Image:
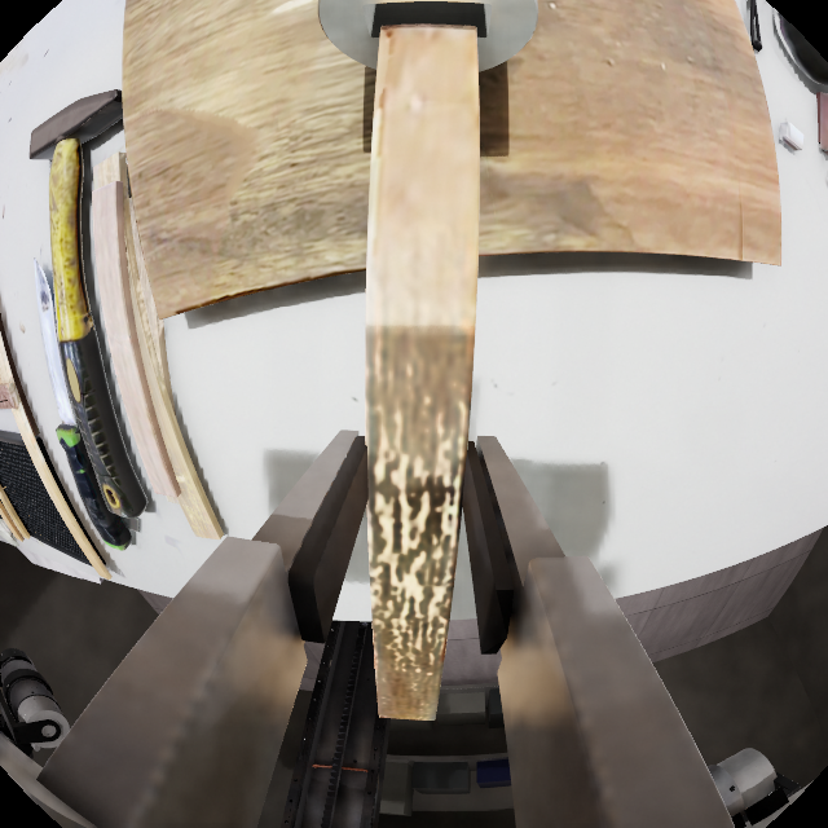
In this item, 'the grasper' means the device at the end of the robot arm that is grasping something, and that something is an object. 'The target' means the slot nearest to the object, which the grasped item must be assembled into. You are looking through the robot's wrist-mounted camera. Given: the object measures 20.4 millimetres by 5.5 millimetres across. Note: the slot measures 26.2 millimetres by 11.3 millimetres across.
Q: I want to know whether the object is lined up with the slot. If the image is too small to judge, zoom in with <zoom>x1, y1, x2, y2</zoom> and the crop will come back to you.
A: <zoom>150, 0, 590, 440</zoom>
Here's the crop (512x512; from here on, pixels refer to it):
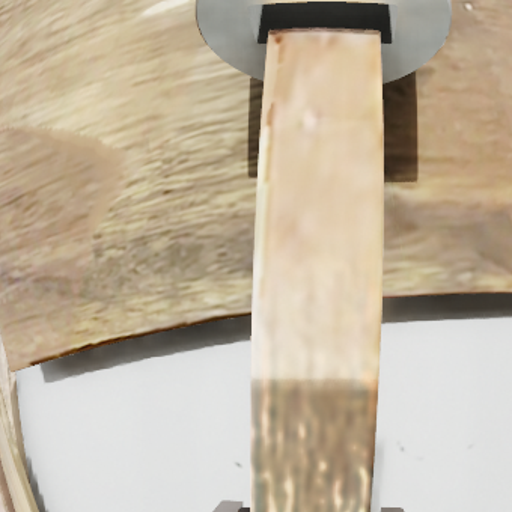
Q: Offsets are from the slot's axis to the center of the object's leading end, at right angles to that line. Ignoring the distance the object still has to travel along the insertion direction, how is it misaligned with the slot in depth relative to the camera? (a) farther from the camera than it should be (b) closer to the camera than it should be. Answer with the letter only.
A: a
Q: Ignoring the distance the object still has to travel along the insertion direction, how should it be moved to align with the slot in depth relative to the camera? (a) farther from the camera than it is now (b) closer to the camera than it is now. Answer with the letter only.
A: b
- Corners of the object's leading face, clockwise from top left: [268, 28], [380, 29], [377, 46], [271, 45]
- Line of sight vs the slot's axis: 40 degrees
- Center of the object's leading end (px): [324, 35]
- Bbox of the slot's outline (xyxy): [246, 4, 398, 44]
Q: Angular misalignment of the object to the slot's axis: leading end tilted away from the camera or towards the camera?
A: Towards
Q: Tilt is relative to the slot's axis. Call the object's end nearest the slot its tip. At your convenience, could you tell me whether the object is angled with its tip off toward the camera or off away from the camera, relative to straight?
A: Toward
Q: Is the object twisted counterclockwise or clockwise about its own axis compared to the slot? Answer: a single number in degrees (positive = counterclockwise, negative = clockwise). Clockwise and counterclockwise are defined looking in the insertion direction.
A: -1
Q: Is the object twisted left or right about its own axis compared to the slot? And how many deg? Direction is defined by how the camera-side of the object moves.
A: Right, 1 degree
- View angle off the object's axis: 47 degrees
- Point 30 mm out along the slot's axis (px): [319, 135]
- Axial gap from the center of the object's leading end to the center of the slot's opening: 0 mm
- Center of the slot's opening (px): [323, 22]
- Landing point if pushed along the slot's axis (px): [324, 34]
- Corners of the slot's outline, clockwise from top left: [246, 5], [398, 4], [393, 44], [256, 44]
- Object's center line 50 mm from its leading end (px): [318, 264]
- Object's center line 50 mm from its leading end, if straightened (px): [317, 255]
